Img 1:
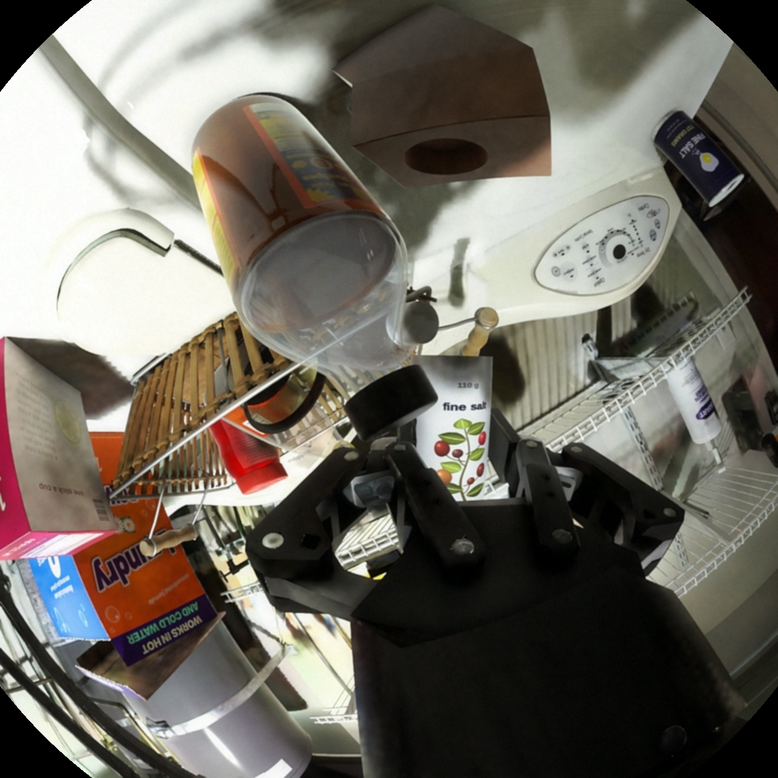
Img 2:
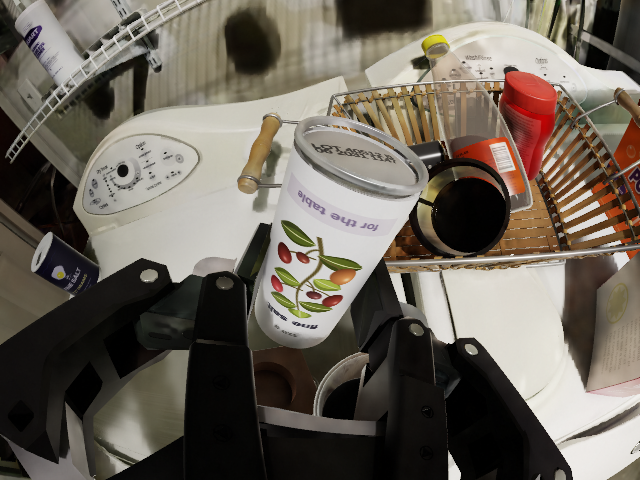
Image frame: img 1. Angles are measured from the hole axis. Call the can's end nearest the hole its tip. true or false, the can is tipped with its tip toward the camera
false
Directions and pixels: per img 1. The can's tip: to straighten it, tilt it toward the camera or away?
Toward, by 5.5°.
